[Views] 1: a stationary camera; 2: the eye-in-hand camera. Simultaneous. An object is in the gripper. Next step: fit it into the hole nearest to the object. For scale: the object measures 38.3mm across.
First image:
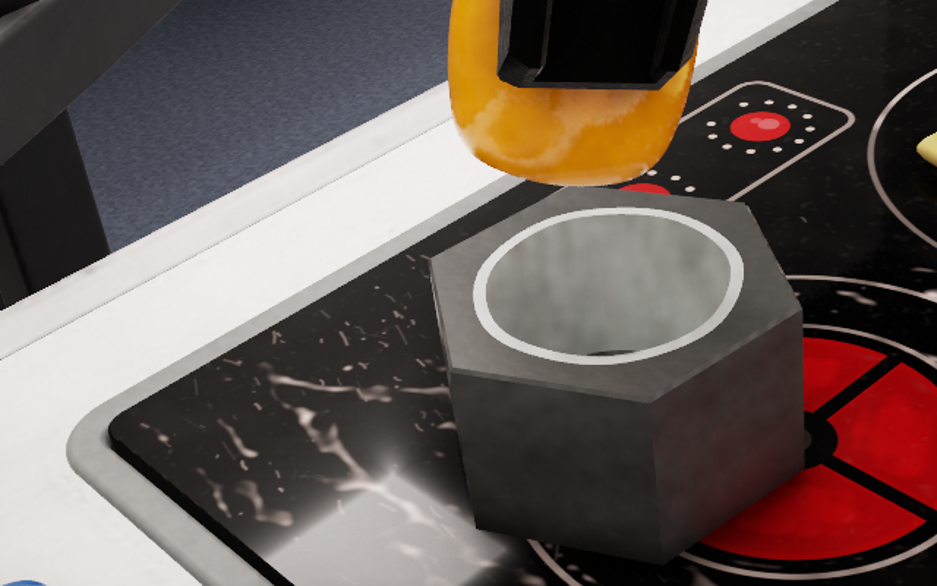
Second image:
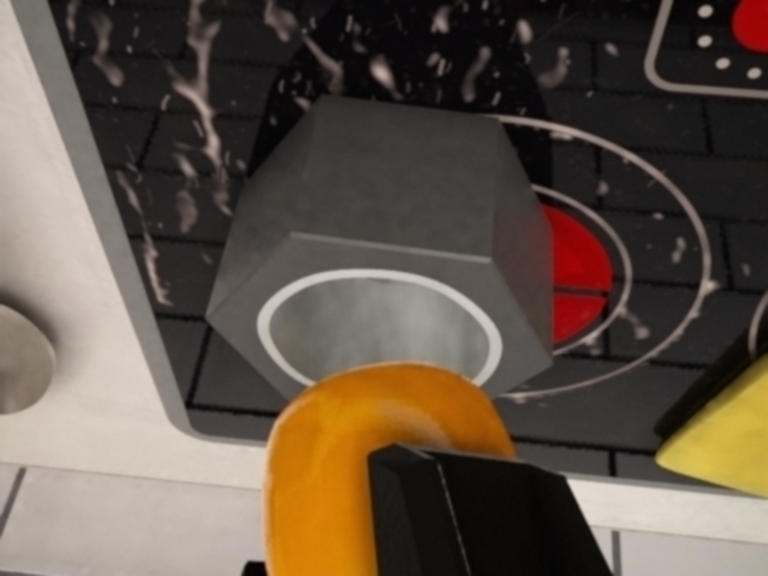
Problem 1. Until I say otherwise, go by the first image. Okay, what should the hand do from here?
Swing the object's back end 14° left and 7° to the near side, pivoting on its leading end. Shift the object 6.1 mm right and 9.6 mm to the near side. Then guide it straight in.
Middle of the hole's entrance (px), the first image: [606, 280]
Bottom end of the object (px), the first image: [554, 154]
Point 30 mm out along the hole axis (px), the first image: [590, 114]
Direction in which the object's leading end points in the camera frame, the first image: [-0.12, 0.88, 0.46]
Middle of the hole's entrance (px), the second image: [378, 344]
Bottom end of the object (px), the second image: [376, 402]
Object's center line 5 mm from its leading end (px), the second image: [381, 431]
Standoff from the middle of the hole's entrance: 18.3 mm
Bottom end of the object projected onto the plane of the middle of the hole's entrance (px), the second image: [389, 308]
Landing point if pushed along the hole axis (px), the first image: [565, 251]

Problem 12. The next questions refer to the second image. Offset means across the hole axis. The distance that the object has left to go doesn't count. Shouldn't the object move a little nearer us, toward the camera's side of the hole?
No
